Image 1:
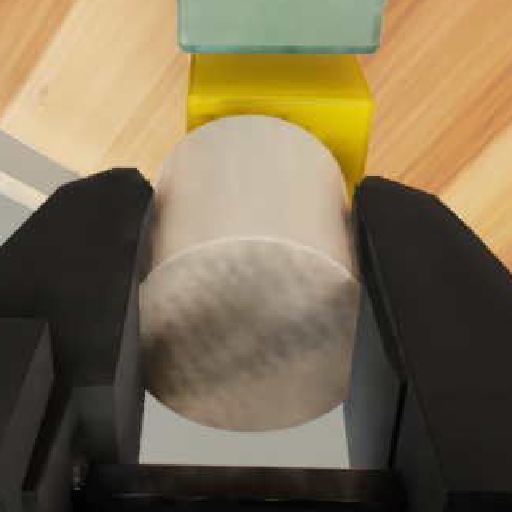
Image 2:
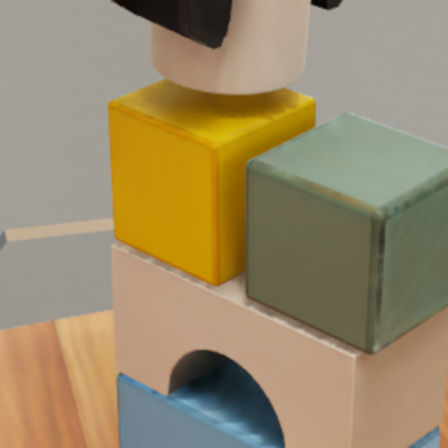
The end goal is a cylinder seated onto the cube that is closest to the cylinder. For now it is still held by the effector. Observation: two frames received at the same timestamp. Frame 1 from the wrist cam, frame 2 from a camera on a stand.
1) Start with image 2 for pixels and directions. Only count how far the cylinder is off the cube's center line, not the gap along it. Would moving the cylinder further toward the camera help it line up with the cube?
Yes

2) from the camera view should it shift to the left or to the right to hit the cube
to the left

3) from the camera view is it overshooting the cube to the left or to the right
to the right

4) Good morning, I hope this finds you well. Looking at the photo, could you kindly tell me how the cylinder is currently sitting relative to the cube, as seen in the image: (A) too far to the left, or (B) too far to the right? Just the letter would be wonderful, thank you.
B

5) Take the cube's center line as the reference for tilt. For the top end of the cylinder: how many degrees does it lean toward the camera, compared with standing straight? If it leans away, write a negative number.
+1.6°

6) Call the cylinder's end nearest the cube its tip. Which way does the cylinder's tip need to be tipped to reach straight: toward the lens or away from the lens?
Toward the lens, by 1.6°.

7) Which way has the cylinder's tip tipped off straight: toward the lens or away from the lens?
Away from the lens, by 1.6°.

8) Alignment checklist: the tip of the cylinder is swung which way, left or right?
left

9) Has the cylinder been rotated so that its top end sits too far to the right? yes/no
yes
